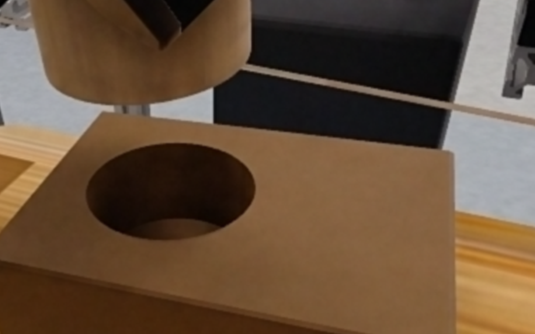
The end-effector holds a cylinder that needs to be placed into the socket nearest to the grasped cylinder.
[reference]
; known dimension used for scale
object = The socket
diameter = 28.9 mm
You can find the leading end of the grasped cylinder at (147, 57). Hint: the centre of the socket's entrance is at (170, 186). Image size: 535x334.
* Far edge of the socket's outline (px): (166, 143)
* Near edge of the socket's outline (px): (174, 239)
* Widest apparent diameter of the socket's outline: 170 px
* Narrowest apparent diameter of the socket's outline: 96 px
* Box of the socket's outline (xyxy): [86, 142, 255, 240]
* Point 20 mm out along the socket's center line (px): (163, 77)
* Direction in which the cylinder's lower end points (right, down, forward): [0.11, 0.77, 0.63]
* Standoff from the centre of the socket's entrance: 26 mm
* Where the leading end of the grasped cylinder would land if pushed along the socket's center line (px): (159, 209)
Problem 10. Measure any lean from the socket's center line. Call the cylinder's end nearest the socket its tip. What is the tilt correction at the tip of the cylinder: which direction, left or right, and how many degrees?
Left, 3°
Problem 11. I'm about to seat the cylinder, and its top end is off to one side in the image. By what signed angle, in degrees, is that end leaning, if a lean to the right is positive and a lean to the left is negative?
-3°
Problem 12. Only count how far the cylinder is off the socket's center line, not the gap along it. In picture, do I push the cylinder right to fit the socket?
Yes
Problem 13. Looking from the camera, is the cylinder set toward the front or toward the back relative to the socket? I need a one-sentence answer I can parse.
It is set toward the front.
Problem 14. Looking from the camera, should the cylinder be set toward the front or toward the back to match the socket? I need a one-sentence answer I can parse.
It should be set toward the back.
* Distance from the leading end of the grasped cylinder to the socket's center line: 7 mm
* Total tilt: 3 deg
